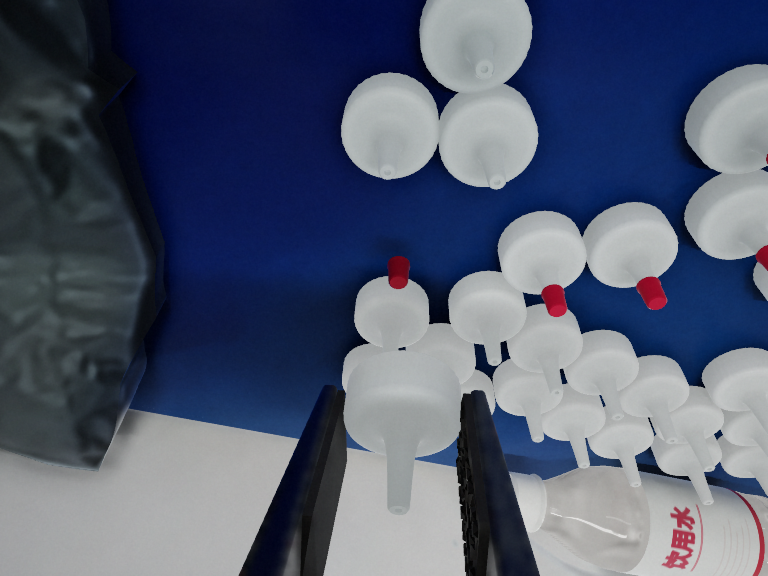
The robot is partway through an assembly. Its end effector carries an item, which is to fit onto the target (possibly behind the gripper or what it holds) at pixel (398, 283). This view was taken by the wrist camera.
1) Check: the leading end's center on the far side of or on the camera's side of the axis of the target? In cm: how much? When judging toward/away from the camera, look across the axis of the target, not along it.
Far side, 0.46 cm

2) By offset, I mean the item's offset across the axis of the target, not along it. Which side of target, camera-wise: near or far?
Far.
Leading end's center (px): x=403, y=388
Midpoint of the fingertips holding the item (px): x=402, y=427
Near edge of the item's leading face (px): x=405, y=349
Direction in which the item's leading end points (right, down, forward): [0.06, -0.65, 0.76]
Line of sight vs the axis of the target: 40.4°
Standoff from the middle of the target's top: 4.23 cm
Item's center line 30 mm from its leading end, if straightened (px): x=402, y=483
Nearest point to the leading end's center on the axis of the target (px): x=395, y=378
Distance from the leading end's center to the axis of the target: 0.52 cm
